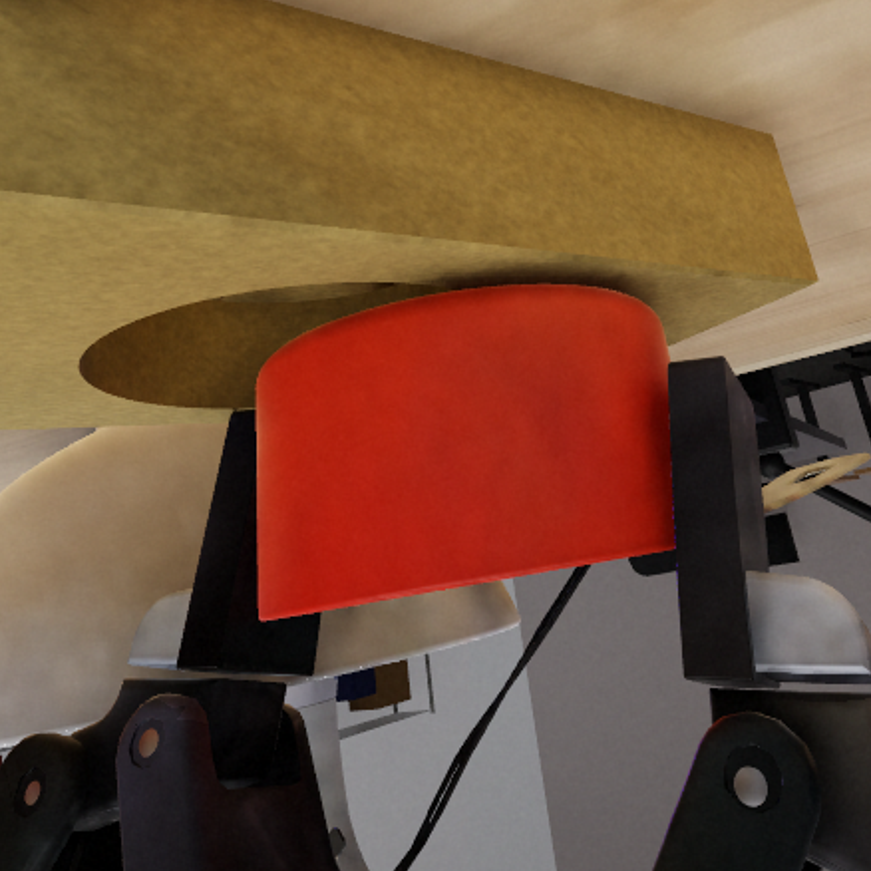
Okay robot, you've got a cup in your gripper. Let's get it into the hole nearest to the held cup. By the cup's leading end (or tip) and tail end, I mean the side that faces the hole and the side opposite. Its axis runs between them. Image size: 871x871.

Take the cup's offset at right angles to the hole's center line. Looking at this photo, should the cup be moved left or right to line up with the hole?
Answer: It should be moved left.
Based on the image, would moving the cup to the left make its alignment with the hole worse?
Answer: No
